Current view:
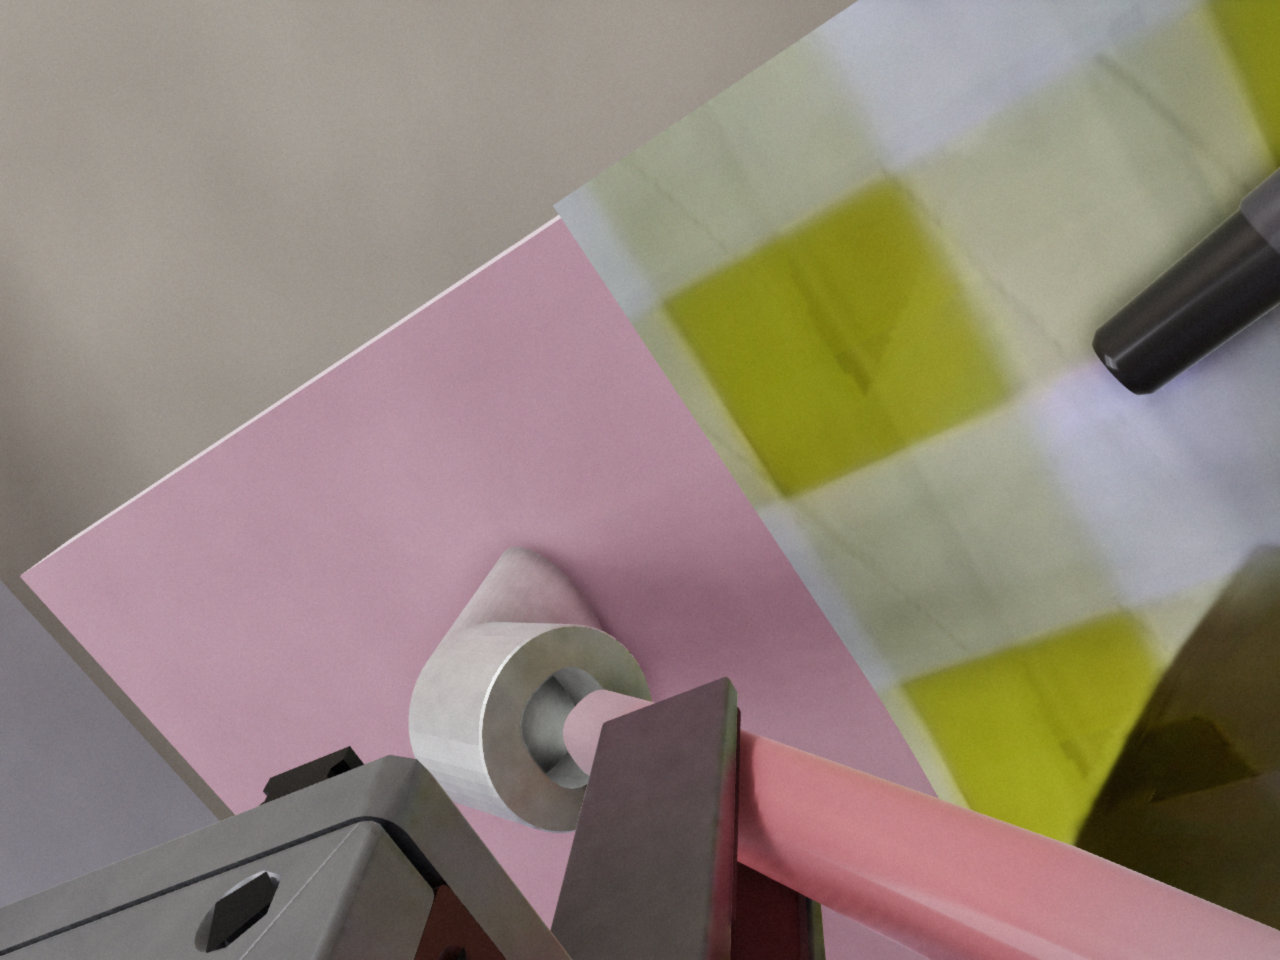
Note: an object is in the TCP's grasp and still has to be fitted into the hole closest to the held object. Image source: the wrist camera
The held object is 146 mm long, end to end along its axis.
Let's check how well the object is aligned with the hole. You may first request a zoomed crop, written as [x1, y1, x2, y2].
[420, 570, 800, 950]
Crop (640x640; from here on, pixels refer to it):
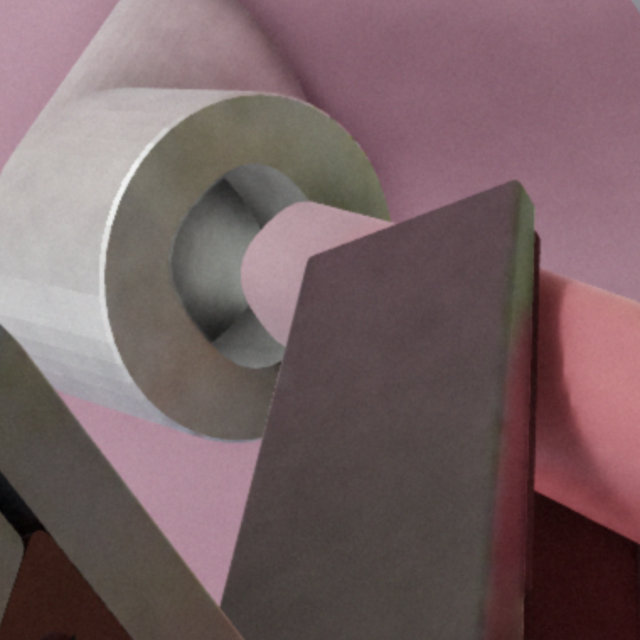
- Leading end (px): (297, 273)
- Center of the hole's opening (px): (256, 265)
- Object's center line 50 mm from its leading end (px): (589, 397)
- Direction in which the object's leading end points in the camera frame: [-0.55, -0.03, 0.84]
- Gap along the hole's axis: 11.4 mm
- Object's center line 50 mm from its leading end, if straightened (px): (603, 325)
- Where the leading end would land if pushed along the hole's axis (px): (244, 264)

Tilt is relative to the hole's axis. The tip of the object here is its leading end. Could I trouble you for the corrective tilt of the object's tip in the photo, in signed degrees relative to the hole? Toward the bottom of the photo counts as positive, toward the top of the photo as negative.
+7°

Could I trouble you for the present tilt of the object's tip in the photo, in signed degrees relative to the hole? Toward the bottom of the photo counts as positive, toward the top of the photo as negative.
-7°

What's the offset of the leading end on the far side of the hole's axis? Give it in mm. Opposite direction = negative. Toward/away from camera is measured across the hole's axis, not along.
-1.7

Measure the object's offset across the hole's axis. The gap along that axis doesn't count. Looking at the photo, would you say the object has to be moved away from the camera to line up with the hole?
Yes
